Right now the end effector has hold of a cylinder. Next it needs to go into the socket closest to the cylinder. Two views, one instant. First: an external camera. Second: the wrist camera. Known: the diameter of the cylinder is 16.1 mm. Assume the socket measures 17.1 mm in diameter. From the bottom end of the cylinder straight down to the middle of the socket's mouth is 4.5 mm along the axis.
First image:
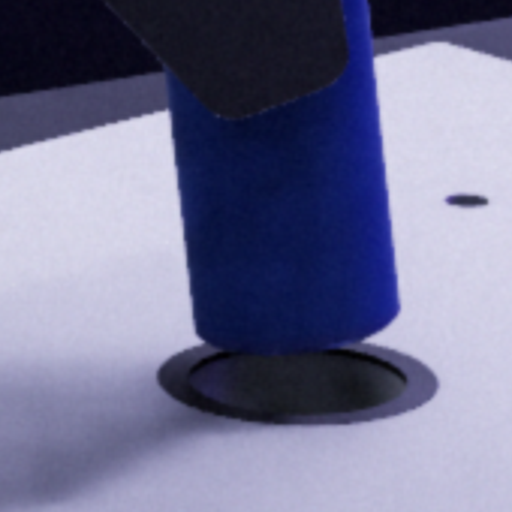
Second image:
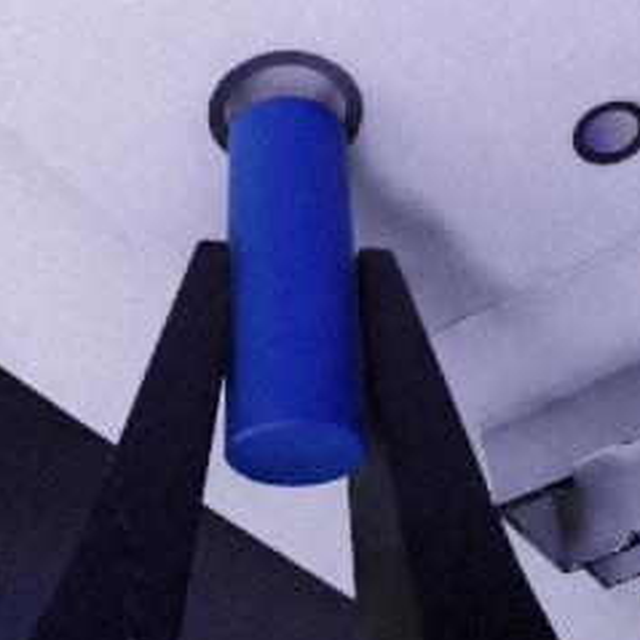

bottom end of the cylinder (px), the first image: (298, 324)
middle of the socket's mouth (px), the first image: (297, 378)
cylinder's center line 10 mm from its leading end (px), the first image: (284, 202)
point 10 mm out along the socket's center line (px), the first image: (302, 256)
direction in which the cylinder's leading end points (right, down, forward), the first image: [0.10, 0.96, 0.27]
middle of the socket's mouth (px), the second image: (285, 115)
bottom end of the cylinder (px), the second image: (287, 135)
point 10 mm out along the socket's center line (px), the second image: (289, 160)
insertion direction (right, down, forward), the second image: [-0.06, -0.73, 0.68]
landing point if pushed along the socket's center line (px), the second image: (285, 115)
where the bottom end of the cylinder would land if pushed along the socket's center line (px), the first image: (296, 379)
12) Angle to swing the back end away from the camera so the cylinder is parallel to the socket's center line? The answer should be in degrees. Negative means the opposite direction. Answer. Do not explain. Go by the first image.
-1
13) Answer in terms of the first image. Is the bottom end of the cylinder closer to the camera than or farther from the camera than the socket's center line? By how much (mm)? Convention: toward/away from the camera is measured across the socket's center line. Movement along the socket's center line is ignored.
0.0 mm
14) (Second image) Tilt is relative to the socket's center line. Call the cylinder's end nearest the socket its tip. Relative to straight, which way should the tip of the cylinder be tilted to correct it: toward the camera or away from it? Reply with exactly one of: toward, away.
away
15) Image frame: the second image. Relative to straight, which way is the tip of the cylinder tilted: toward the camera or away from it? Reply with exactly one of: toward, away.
toward
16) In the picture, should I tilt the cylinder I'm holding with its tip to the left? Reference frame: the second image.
Yes
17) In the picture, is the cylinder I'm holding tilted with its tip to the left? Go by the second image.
No
